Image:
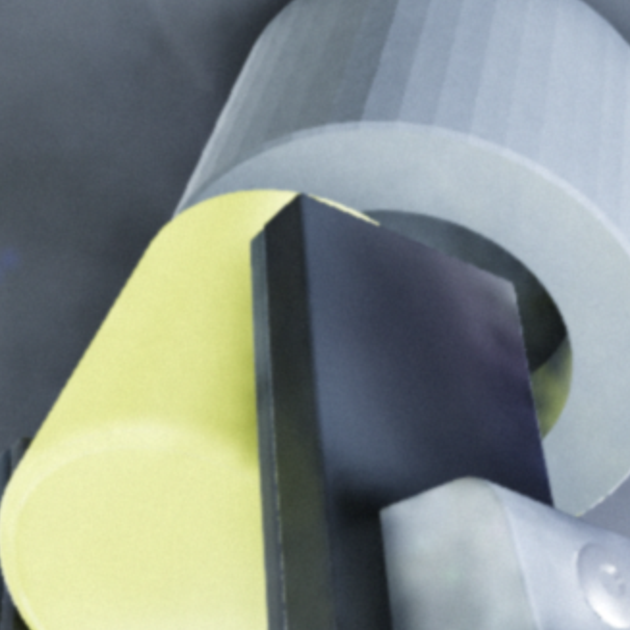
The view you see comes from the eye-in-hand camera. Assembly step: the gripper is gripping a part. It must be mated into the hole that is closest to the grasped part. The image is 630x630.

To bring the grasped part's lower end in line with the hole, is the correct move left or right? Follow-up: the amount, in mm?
right, 9.6 mm
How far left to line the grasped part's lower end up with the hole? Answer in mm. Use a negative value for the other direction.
-9.6
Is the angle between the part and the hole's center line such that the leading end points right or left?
right
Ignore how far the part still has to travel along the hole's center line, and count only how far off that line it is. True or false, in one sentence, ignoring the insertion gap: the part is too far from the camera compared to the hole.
False, it is not too far from the camera.
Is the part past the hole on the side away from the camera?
No
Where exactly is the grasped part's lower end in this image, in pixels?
[296, 335]
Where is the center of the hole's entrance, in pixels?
[402, 352]
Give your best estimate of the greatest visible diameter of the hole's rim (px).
340 px
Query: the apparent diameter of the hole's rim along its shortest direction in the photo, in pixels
265 px
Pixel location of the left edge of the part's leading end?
[136, 279]
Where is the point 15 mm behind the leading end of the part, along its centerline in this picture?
[243, 456]
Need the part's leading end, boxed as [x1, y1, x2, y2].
[135, 188, 464, 470]
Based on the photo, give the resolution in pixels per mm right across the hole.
10.8
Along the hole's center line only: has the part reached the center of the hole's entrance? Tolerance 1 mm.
no
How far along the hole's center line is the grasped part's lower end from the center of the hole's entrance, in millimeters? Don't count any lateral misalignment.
7.5 mm
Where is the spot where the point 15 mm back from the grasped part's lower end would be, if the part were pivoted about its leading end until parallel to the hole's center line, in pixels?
[257, 459]
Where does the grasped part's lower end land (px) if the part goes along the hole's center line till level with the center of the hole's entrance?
[313, 281]
